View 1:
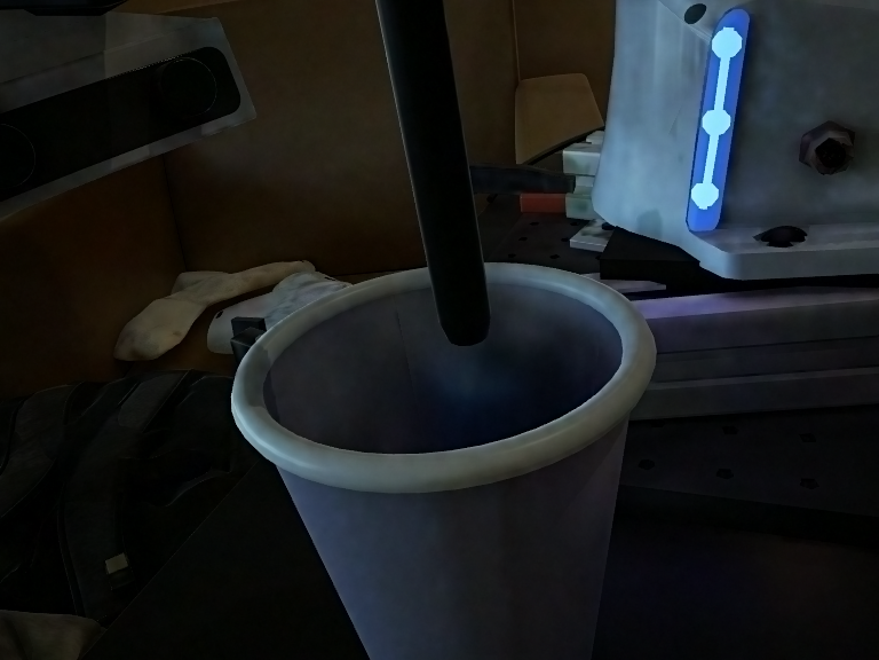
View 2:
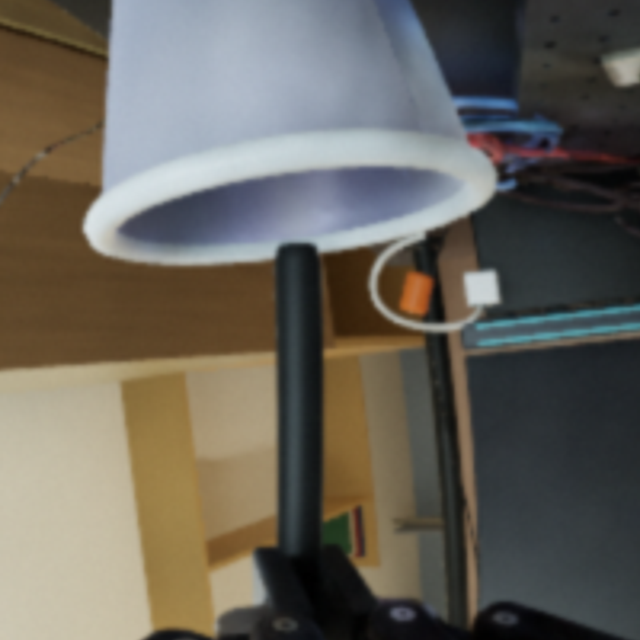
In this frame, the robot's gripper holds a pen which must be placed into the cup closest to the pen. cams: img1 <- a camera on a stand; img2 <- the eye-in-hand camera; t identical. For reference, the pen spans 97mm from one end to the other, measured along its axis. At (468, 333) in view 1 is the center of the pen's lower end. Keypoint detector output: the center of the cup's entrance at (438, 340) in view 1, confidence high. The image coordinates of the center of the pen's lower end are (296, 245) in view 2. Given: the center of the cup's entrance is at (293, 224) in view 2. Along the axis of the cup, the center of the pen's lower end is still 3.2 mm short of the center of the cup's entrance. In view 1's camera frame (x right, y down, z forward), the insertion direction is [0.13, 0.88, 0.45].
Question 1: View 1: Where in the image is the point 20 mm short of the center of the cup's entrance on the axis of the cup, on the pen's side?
(425, 253)
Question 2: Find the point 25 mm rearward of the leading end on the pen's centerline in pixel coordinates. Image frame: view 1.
(449, 224)
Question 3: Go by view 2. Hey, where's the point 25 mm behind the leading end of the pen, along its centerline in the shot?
(299, 356)
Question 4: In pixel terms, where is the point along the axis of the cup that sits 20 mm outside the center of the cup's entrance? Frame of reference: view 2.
(306, 315)
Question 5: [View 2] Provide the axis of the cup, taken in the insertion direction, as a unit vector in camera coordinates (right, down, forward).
[-0.12, -0.99, -0.03]
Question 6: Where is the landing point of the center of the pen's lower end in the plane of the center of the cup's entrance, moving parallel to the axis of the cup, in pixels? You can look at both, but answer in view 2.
(294, 231)
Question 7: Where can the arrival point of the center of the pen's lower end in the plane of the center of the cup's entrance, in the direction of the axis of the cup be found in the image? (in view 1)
(469, 347)
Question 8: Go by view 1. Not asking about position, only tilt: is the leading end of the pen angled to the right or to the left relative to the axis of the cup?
right
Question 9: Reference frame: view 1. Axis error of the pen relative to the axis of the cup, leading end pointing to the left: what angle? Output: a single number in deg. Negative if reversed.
-2
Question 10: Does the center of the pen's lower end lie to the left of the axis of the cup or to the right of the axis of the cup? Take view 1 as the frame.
right
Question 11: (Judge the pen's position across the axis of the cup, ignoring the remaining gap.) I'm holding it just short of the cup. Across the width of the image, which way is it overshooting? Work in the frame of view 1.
To the right.
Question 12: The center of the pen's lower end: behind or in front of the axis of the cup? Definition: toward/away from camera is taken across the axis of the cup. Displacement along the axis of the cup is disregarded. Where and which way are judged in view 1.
in front
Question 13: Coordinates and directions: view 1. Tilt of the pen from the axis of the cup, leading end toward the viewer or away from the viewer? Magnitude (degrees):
6° away
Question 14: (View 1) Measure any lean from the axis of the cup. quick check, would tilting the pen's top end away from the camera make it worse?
no
